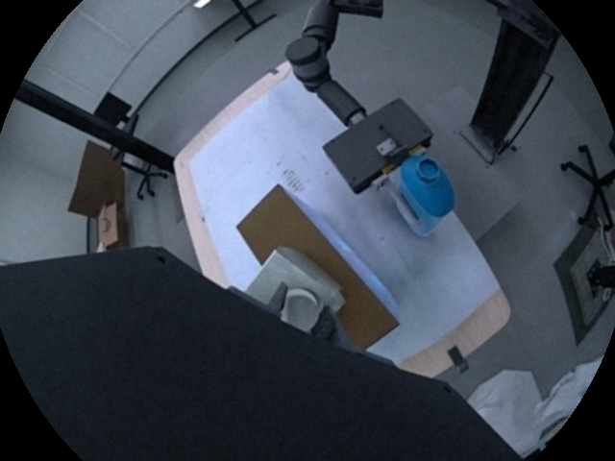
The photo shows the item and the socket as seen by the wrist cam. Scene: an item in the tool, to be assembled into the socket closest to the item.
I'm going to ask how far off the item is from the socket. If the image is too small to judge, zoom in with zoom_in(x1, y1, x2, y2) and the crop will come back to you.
zoom_in(250, 240, 350, 340)
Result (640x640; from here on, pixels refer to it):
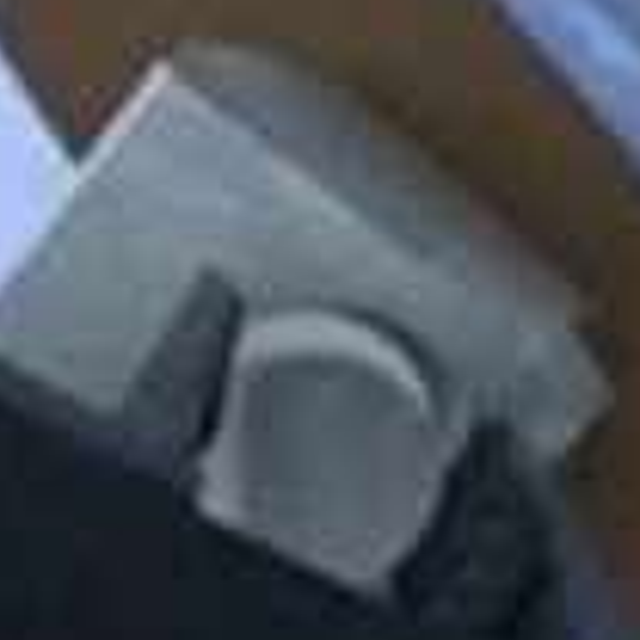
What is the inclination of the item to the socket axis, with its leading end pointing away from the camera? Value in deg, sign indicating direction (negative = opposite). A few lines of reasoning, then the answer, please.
Leading end at [308, 428]
20 mm back along its center line: [306, 488]
If it were straight, that would be at [308, 488]
The difference has a component of 0.3 px away from the camera
At about 7.7 px/mm, that's 0.3 / 7.7 = 0.0 mm
Its tail end leans asin(0.0 / 20) = 0° that way
Final answer: 0
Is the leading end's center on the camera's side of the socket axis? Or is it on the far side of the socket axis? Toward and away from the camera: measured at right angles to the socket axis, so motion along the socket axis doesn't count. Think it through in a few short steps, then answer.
Leading end at [308, 428], socket at [338, 430]
Gap along the axis ≈ 7.6 mm
Pushed straight in, it lands at [308, 408]
Its miss has a component of 23.3 px towards the camera
Scale that way ≈ 6.8 px/mm
Offset = 23.3 / 6.8 = 3.4 mm
Final answer: camera's side
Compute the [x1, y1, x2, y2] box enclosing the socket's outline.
[210, 310, 466, 544]
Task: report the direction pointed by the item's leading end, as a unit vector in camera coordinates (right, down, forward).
[-0.03, -0.02, 1.00]
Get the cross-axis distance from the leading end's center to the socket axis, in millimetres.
5.3
